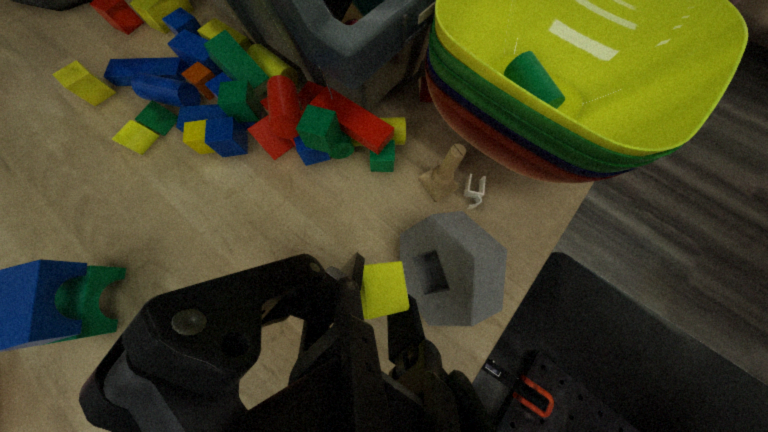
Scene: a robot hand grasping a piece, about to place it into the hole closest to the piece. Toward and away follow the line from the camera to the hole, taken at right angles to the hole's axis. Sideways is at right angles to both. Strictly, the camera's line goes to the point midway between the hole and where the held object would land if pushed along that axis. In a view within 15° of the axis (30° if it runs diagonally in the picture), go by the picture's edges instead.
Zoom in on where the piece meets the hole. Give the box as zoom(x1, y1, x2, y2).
zoom(330, 200, 500, 370)
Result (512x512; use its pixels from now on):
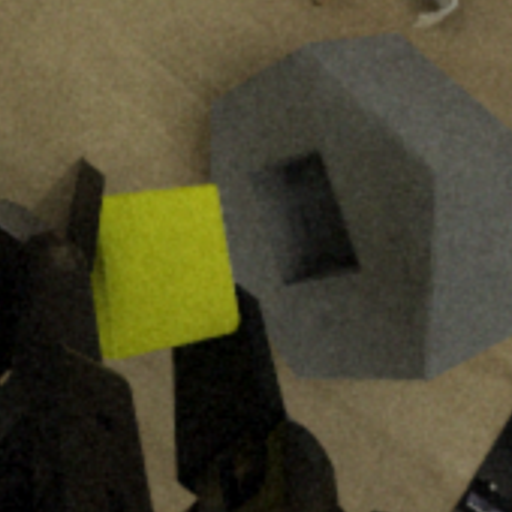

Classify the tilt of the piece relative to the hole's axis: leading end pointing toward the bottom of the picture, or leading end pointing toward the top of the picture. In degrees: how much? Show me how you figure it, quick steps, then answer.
Leading end at (194, 259)
20 mm back along its center line: (115, 272)
If it were straight, that would be at (117, 282)
The difference has a component of 10.6 px toward the top of the picture
At about 4.92 px/mm, that's 10.6 / 4.92 = 2.2 mm
Its tail end leans asin(2.2 / 20) = 6° that way, so its leading end points toward the bottom of the picture
Answer: down, 6 degrees
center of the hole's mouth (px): (299, 218)
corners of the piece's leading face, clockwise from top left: (155, 200), (218, 183), (242, 331), (173, 327)
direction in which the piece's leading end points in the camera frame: [0.87, 0.01, 0.49]
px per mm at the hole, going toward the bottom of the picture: 4.1

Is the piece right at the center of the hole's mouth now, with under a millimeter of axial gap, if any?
no
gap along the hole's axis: 33.2 mm
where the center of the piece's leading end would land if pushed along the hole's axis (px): (302, 226)
